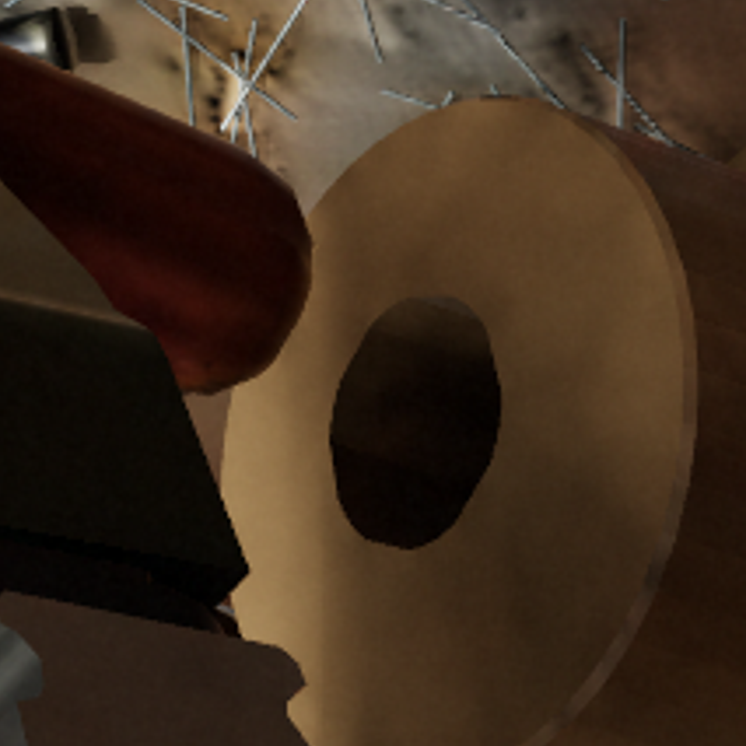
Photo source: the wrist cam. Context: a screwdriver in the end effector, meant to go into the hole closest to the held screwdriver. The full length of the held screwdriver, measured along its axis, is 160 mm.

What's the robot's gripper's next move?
Tilt the screwdriver's rear end 6 deg toward the bottom of the picture and 8 deg toward the viewer, pivoting on its leading end. Shift the screwdriver 5.1 mm toward the bottom of the picture and 7.2 mm away from the viewer. Then guide it straight in.
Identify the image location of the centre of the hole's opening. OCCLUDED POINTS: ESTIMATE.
(409, 418)
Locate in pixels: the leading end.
(281, 308)
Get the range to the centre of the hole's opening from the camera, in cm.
15.4 cm
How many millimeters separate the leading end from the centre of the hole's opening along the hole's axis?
17.5 mm
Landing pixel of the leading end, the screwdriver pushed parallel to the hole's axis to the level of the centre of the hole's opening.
(481, 376)
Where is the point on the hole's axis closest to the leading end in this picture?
(218, 354)
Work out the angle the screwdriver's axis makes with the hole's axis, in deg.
10
